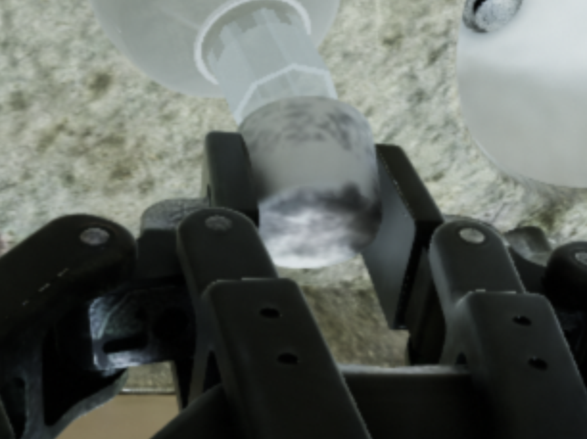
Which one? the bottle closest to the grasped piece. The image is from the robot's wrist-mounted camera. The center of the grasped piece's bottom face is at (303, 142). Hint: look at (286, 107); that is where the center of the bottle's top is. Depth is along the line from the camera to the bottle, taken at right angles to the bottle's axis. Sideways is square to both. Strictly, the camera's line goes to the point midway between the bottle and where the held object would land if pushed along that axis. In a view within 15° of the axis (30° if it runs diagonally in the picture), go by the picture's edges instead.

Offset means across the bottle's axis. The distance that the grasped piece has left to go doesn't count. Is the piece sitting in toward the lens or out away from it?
out
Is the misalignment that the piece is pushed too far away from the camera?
Yes
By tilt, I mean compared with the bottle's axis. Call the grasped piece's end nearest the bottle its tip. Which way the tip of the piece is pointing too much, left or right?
It points too much to the right.
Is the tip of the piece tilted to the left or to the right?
The tip is tilted to the right.
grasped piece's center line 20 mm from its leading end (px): (309, 225)
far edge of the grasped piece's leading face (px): (321, 181)
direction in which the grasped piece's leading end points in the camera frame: [0.07, -0.80, 0.60]
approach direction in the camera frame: [-0.20, -0.71, 0.67]
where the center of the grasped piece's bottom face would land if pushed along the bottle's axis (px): (289, 115)
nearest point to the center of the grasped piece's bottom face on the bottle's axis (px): (300, 134)
